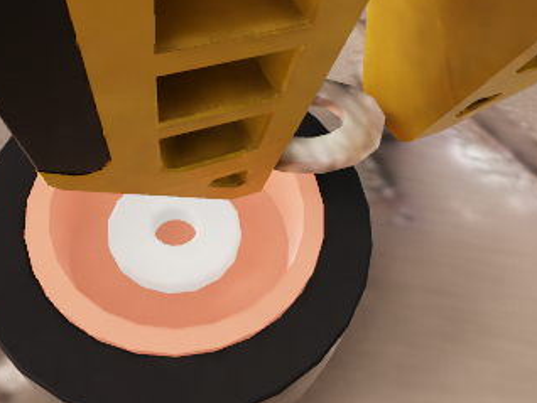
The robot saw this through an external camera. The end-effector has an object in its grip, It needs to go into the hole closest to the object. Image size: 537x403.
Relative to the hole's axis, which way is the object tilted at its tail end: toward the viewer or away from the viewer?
Away
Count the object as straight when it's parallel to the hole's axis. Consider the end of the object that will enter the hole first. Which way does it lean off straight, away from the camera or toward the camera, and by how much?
Toward the camera, 13°
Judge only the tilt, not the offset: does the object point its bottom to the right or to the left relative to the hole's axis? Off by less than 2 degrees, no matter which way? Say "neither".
Right
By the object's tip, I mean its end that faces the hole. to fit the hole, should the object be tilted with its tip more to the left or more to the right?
left
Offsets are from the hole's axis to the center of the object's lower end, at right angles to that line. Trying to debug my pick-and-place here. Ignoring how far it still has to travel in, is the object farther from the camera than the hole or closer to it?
Farther
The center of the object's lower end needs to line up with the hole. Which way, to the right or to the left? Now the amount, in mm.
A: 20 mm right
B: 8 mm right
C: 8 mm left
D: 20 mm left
D
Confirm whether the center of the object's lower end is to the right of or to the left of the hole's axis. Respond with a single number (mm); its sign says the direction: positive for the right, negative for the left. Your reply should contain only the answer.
+20
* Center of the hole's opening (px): (179, 203)
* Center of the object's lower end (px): (304, 125)
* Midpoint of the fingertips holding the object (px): (310, 136)
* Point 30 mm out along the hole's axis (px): (173, 63)
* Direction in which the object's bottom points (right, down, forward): [0.00, 0.73, 0.68]
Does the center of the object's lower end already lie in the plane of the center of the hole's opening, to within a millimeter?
No
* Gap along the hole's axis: 12 mm
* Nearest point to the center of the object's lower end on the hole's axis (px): (177, 158)
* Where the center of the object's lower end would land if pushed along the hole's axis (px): (293, 170)
